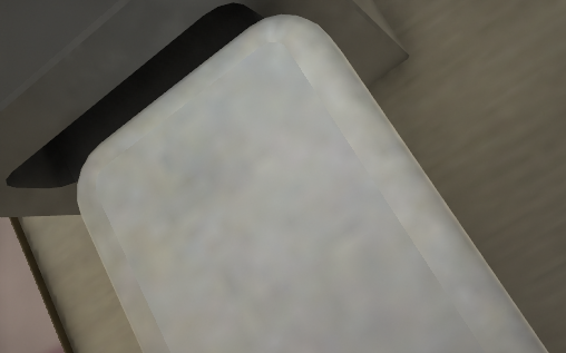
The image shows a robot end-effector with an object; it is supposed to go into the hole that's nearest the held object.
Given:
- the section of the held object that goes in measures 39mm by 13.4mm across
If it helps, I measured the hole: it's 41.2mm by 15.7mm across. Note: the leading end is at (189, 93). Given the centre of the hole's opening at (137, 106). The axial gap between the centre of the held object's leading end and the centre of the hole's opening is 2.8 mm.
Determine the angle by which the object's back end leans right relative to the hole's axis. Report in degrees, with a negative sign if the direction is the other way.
0

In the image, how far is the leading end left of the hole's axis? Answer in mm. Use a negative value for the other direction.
-6.9

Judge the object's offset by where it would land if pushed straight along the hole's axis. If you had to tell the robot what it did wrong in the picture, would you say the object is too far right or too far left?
I'd say it's too far right.

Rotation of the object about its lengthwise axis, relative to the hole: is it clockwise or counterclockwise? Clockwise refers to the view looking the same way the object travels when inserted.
Clockwise

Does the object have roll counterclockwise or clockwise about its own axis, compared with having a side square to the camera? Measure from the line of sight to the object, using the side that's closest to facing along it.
Counterclockwise

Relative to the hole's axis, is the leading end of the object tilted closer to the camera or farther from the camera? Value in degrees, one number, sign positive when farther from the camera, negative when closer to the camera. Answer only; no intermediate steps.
7
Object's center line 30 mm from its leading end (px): (302, 290)
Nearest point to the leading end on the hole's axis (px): (146, 123)
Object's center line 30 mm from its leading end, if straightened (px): (303, 294)
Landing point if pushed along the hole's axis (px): (180, 76)
